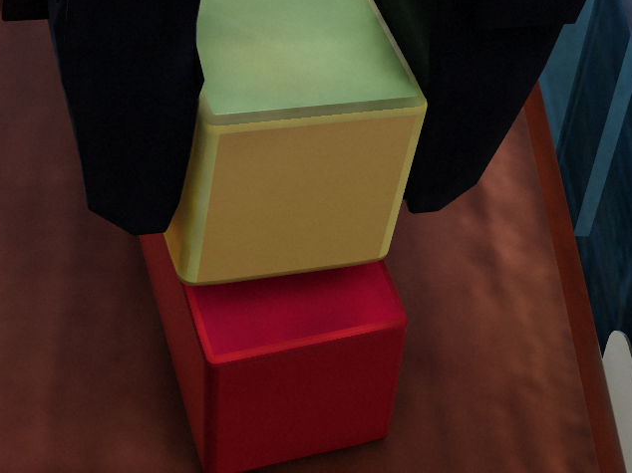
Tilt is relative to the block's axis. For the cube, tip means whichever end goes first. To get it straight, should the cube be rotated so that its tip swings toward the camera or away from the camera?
Away from the camera
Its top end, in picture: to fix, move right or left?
left
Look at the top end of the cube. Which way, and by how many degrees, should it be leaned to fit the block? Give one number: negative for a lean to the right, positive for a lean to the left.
+5°
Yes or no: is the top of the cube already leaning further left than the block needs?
no
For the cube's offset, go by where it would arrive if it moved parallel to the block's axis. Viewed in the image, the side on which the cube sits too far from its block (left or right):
Right
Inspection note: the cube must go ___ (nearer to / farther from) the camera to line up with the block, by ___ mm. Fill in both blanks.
Farther from, 11 mm
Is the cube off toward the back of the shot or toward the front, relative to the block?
Toward the front
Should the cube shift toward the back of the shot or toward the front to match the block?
Toward the back
